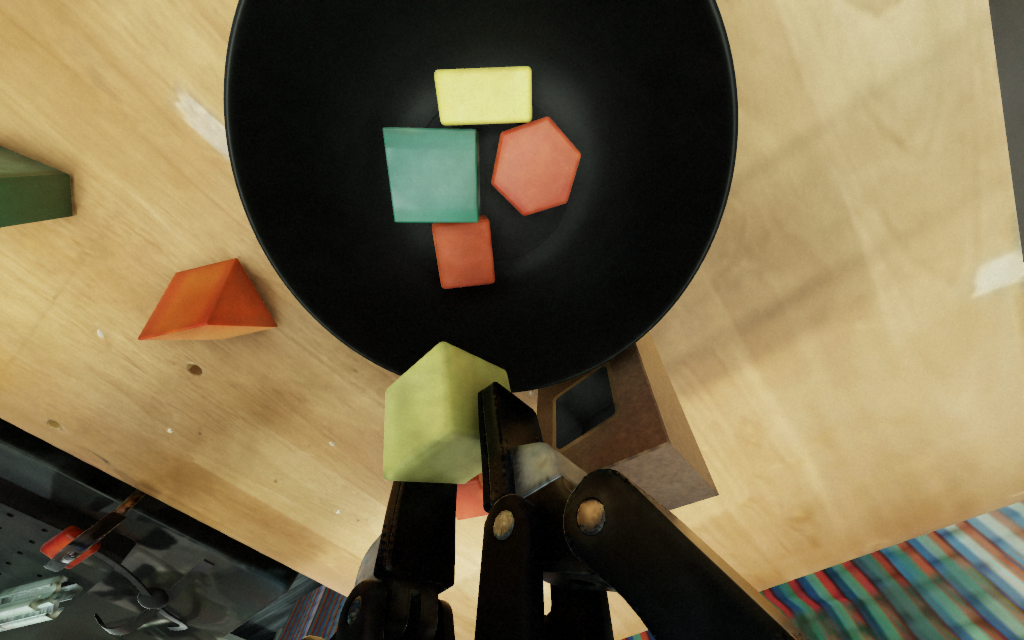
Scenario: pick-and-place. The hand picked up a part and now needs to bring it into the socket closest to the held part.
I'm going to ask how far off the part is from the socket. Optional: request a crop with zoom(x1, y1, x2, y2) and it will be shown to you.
zoom(300, 250, 690, 640)
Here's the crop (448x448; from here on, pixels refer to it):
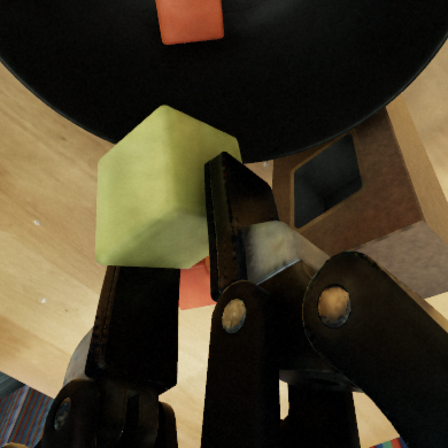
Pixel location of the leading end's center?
[214, 201]
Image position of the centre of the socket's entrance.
[324, 178]
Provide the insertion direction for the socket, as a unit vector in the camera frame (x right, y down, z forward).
[0.67, 0.66, 0.33]
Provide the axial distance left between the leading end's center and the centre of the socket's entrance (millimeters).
35 mm
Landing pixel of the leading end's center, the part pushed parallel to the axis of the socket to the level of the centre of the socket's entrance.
[284, 258]
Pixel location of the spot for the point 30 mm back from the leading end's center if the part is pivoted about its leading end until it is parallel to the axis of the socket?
[143, 143]
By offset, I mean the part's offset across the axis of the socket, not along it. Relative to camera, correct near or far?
Far
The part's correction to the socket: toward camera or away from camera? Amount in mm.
Away from camera, 10 mm.
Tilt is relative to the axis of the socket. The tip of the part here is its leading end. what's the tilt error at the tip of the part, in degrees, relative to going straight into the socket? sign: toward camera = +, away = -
-24.6°
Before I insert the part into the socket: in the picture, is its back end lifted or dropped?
Dropped
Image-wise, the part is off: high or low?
Low
